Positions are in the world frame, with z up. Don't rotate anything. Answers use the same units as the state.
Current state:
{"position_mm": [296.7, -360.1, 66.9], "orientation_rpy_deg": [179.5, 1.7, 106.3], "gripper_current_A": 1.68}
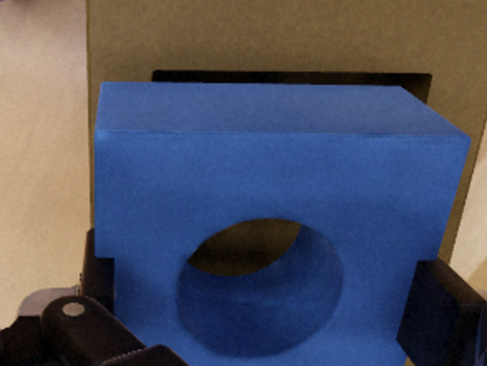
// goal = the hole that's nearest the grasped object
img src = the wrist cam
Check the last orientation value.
[179.5, 1.7, 106.3]
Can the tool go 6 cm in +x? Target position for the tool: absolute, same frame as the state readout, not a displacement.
[356.7, -360.1, 66.9]
